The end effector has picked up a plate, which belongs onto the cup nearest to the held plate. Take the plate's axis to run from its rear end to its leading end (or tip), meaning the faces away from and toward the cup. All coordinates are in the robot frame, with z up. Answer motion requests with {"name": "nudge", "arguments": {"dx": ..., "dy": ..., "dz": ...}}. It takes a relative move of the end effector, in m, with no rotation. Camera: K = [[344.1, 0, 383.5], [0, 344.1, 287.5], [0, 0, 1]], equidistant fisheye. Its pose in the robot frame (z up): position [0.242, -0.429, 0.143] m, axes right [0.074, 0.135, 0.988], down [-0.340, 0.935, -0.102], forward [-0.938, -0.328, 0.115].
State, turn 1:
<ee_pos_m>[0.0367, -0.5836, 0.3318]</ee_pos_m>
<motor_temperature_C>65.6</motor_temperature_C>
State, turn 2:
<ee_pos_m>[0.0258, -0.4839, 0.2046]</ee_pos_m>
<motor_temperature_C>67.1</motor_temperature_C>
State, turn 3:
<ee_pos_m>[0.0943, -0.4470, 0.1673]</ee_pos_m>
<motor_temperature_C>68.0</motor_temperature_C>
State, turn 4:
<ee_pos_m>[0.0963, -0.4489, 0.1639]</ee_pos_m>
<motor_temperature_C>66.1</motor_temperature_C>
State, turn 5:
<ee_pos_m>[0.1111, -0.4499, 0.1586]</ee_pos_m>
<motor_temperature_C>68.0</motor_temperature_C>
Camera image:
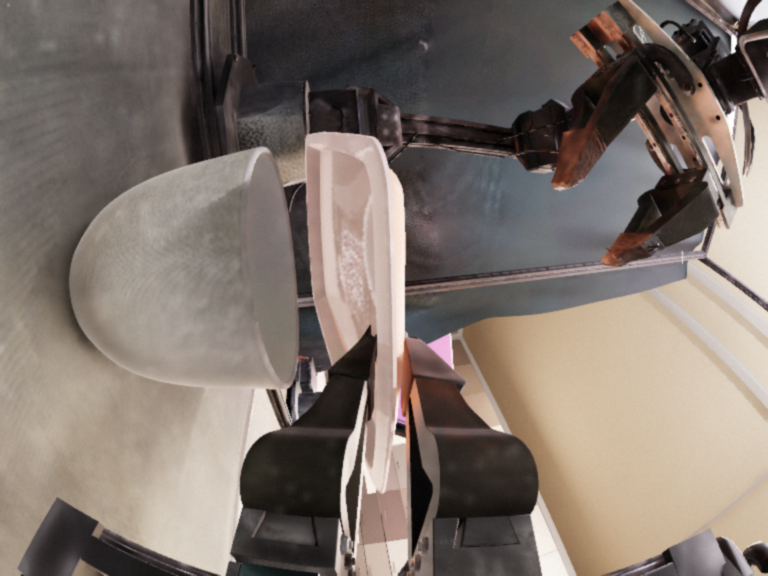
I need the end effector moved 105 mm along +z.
{"name": "nudge", "arguments": {"dx": 0.0000, "dy": 0.0000, "dz": 0.1050}}

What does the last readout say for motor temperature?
68.0 C

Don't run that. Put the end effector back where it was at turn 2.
{"name": "nudge", "arguments": {"dx": -0.0853, "dy": -0.0340, "dz": 0.0460}}
